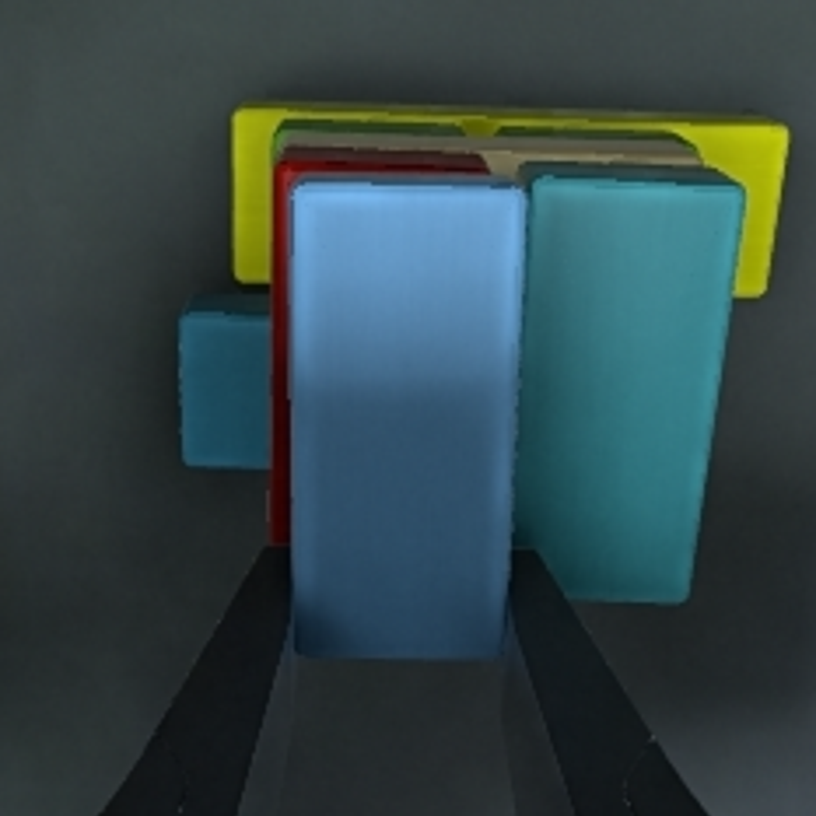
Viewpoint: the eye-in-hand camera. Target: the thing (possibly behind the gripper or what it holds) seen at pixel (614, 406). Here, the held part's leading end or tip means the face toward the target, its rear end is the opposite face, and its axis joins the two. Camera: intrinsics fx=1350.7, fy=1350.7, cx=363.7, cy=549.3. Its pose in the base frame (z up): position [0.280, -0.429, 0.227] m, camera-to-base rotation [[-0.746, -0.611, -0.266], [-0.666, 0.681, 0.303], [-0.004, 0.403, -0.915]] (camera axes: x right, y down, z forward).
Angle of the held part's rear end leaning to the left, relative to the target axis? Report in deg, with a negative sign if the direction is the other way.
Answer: -2
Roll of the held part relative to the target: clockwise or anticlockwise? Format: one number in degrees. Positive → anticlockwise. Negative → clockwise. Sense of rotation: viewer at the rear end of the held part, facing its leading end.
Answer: 1
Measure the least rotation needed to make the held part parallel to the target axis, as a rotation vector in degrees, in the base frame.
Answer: [-3, -3, 0]
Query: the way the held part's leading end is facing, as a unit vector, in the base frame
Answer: [-0.05, 0.06, -1.00]
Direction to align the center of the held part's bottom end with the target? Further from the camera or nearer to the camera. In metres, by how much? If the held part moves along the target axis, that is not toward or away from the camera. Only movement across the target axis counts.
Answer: 0.0097 m further
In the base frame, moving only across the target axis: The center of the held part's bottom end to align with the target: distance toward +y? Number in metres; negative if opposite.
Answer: -0.0173
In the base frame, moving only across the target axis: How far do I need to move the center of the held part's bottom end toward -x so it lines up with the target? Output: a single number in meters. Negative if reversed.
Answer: 0.0210
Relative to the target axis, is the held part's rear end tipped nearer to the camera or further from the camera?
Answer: nearer
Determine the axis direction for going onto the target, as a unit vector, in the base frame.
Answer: [0.00, 0.00, -1.00]
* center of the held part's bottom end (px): [400, 405]
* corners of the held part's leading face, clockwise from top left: [295, 171], [514, 173], [494, 614], [298, 612]
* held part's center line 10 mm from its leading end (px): [402, 425]
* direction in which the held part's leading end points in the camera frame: [0.00, -0.33, 0.94]
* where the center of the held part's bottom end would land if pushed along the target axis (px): [400, 398]
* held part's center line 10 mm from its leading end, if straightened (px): [402, 431]
